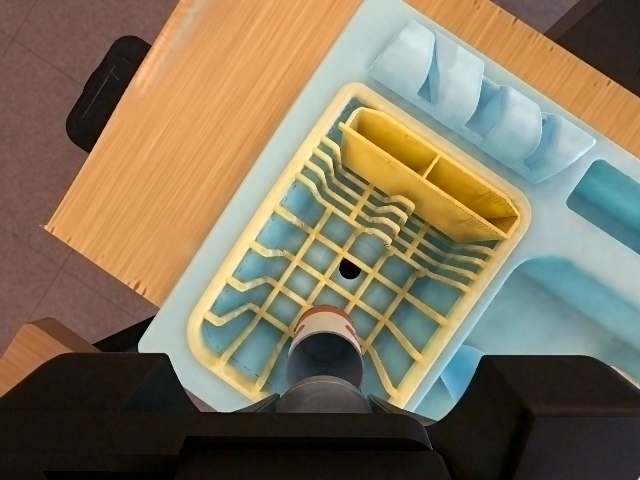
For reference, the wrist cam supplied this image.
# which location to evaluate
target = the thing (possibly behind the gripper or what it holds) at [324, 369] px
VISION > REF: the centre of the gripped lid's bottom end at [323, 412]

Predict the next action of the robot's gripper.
Tilt the gripped lid's tail end 12° toward the camera, pivoting on its leading end. Move the gripped lid 0.88 cm toward the camera. Then push it straight in.
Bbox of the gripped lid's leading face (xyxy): [280, 374, 366, 446]
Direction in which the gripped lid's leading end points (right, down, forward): [0.00, -0.24, 0.97]
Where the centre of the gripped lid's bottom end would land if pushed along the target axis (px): [324, 385]
